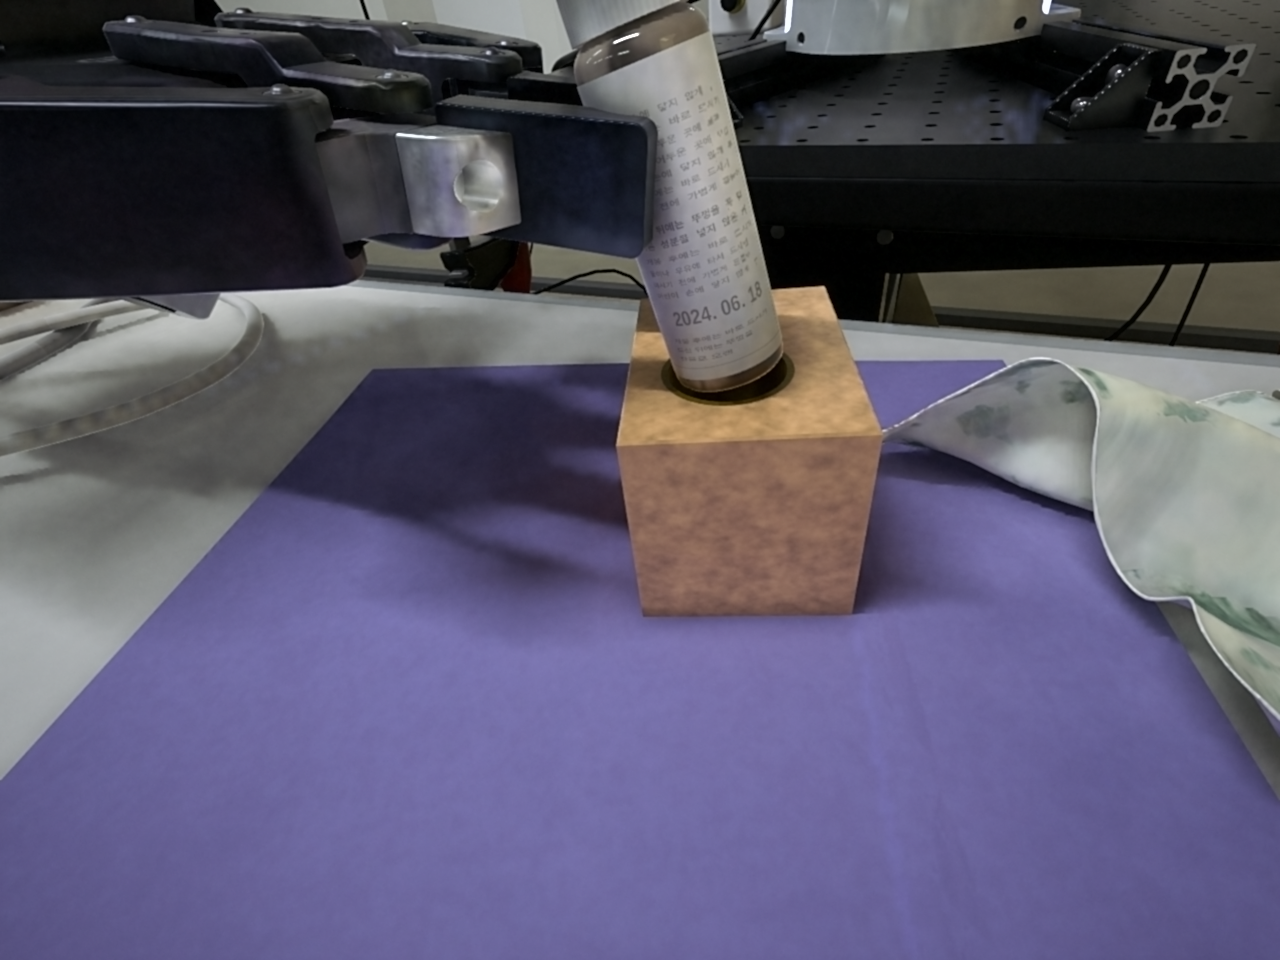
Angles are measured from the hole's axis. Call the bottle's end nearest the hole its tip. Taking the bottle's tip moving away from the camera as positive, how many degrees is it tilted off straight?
-4°
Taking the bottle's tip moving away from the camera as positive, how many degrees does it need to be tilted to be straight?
4°
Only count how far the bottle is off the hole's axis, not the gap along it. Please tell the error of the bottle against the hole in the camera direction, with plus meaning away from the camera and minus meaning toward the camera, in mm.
-3.2 mm
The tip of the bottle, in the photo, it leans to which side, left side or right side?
right
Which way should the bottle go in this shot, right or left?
It should go left.
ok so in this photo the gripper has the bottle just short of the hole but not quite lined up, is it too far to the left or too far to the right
too far to the right
